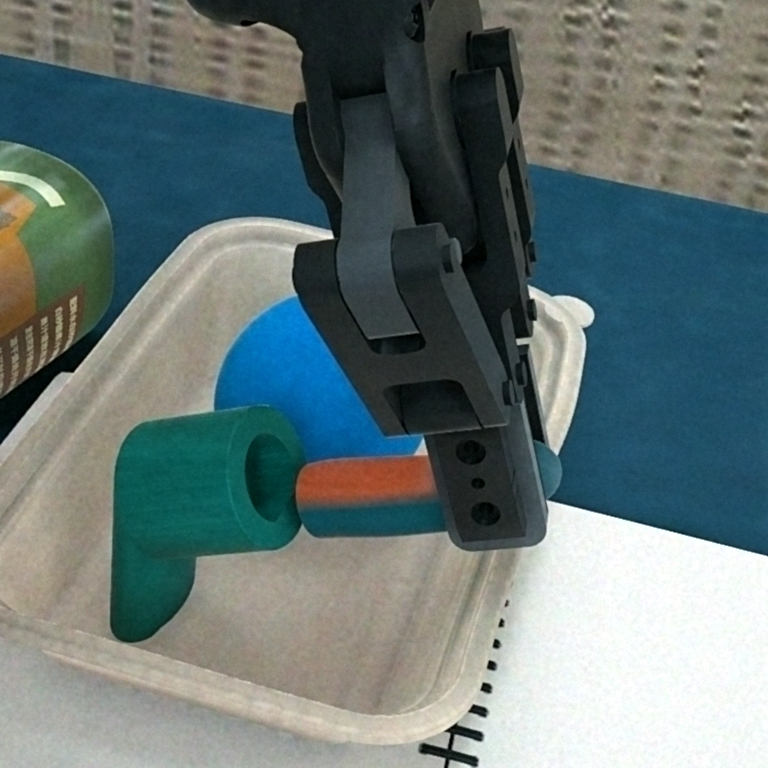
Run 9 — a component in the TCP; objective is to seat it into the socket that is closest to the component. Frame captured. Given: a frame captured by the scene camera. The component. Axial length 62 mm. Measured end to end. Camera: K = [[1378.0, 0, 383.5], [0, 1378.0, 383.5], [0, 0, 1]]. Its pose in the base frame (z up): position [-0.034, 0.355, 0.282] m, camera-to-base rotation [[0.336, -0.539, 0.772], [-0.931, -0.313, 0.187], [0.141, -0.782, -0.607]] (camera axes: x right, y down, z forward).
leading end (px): (315, 499)
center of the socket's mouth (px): (270, 476)
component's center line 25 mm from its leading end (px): (407, 491)
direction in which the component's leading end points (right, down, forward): [-0.89, 0.12, 0.45]
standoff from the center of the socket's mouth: 3.3 mm
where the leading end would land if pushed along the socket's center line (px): (303, 501)
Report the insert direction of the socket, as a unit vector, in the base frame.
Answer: [0.00, 0.86, -0.51]
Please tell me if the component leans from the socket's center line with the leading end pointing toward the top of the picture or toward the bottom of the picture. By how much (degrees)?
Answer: up, 0.6°
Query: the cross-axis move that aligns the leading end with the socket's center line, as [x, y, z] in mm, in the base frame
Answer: [-7.7, 6.6, 11.2]
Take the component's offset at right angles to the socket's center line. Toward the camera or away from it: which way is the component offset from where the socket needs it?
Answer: Away
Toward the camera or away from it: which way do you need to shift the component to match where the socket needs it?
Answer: Toward
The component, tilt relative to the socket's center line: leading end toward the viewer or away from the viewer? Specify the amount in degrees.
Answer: toward, 1.4°
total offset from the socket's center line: 15.1 mm
